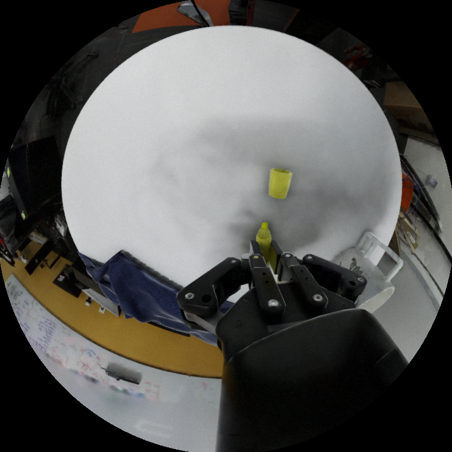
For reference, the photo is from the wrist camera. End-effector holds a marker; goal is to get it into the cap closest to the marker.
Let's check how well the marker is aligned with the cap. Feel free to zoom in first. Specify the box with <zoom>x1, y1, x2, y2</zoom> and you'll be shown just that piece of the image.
<zoom>220, 160, 320, 260</zoom>
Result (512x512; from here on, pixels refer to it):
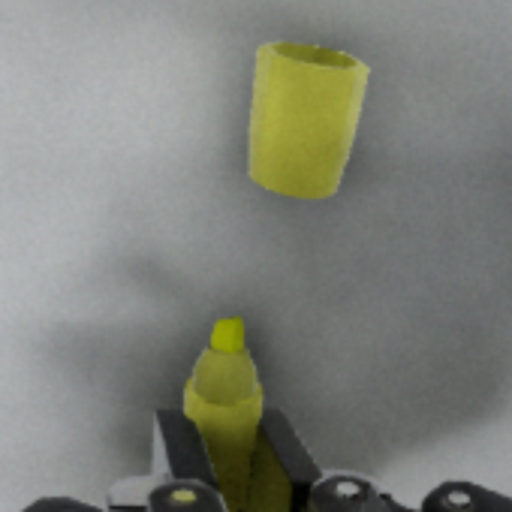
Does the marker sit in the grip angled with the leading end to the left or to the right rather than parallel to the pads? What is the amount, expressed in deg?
0°
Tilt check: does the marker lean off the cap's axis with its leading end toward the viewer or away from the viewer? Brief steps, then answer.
Leading end at (231, 314)
30 mm back along its center line: (221, 448)
If it were straight, that would be at (206, 432)
The difference has a component of 14.5 px toward the viewer
At about 2.98 px/mm, that's 14.5 / 2.98 = 4.9 mm
Its tail end leans asin(4.9 / 30) = 9° that way, so its leading end points away from the viewer
Answer: away
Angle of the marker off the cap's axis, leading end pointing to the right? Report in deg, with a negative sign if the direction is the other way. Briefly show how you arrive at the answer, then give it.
Leading end at (231, 314)
30 mm back along its center line: (221, 448)
If it were straight, that would be at (206, 432)
The difference has a component of 18.0 px to the right
At about 4.66 px/mm, that's 18.0 / 4.66 = 3.9 mm
Its tail end leans asin(3.9 / 30) = 7° that way, so its leading end points to the left
Answer: -7
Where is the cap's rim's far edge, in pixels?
(294, 167)
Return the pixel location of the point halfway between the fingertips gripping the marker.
(215, 450)
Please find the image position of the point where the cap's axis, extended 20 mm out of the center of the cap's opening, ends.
(273, 277)
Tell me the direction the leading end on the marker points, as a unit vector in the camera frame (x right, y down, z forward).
[-0.03, -0.92, -0.38]
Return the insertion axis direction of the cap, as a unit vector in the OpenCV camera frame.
[0.04, -0.83, -0.55]
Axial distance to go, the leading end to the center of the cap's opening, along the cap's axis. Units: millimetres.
29.1 mm
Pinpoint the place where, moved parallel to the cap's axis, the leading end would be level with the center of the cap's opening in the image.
(256, 176)
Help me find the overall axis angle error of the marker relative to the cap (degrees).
12°
